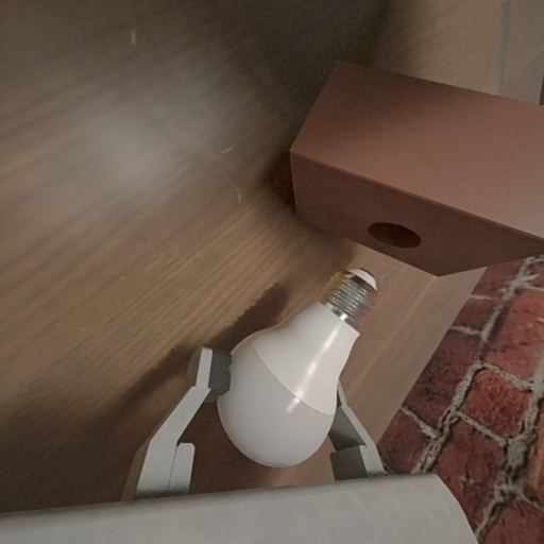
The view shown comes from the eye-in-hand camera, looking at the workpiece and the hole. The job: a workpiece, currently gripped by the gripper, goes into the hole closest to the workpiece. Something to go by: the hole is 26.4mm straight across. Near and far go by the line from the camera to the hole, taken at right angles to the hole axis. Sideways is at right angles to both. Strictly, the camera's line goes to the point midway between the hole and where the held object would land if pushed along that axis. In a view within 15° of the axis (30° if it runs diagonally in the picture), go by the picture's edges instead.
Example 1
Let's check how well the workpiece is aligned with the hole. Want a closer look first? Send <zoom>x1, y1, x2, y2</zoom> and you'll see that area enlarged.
<zoom>200, 220, 490, 510</zoom>
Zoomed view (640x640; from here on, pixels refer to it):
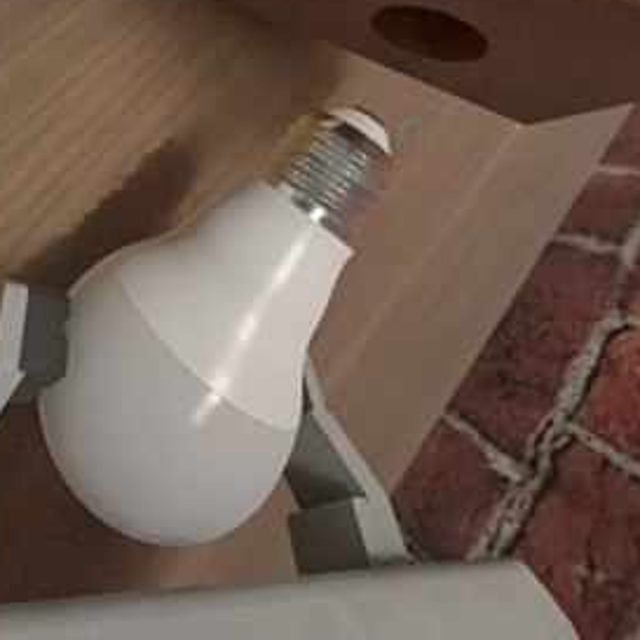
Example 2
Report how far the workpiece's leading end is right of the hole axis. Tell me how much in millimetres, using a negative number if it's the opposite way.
-3.5
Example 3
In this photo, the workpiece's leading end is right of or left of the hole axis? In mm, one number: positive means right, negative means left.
-3.5
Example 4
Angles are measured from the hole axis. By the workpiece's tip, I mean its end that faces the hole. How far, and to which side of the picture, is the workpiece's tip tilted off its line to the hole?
11° to the right
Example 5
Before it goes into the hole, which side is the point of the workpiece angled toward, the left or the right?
It's angled toward the right.
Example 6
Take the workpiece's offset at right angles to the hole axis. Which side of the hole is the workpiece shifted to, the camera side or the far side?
The camera side, 4.0 mm.
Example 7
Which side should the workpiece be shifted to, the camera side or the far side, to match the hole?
The far side, 4.0 mm.
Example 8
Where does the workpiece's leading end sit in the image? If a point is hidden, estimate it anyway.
[369, 114]
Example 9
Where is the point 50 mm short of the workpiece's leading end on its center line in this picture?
[237, 282]
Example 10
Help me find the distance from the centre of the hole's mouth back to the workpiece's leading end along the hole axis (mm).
24.3 mm
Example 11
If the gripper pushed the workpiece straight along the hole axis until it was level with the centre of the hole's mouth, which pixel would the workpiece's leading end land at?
[413, 23]
